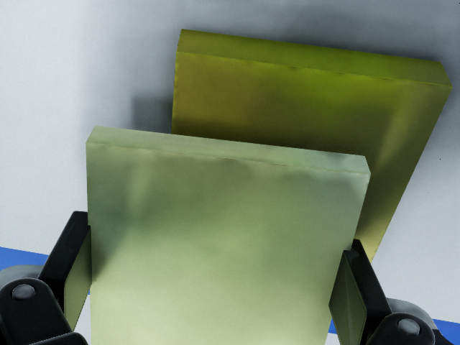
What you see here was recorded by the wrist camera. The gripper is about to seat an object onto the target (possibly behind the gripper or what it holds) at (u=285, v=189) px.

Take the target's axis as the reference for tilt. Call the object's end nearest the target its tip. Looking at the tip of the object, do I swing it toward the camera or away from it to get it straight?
Toward
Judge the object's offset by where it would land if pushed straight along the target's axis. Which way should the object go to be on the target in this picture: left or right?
right
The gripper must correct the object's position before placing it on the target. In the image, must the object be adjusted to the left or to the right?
To the right
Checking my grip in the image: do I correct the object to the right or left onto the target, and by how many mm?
Right, 21.2 mm
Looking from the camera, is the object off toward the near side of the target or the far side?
Far side
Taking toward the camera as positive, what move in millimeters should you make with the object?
9.5 mm
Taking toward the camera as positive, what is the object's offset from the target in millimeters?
-9.5 mm
